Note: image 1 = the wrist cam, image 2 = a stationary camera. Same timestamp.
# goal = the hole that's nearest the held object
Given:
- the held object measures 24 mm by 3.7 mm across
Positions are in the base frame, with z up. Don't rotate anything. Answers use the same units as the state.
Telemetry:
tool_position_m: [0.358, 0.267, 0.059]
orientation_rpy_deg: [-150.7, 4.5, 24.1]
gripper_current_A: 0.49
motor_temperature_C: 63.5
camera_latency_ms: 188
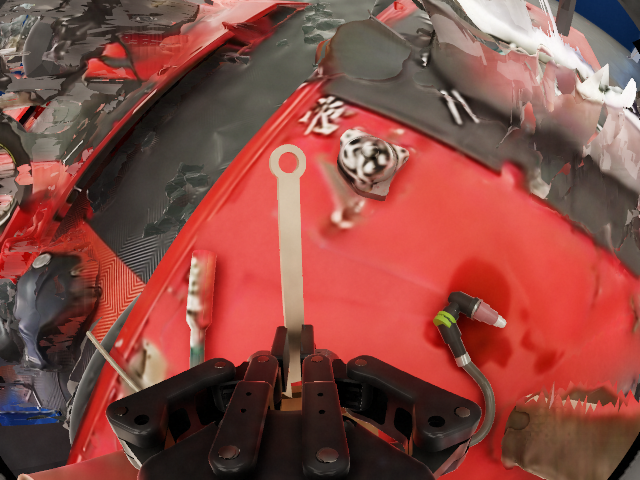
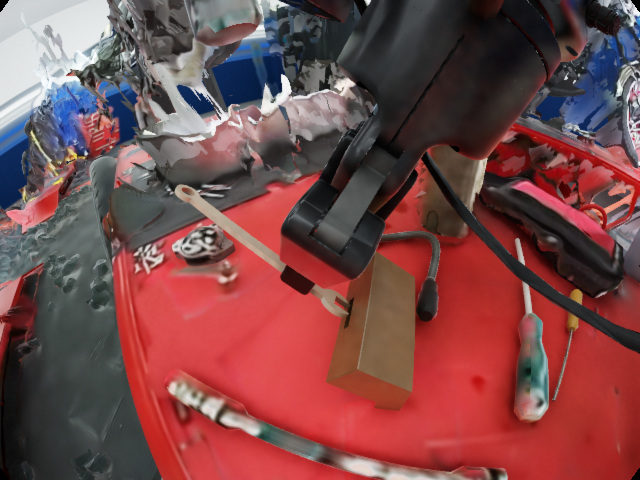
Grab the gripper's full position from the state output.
[0.358, 0.267, 0.059]
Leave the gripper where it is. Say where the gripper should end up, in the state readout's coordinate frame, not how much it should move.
[0.358, 0.267, 0.059]
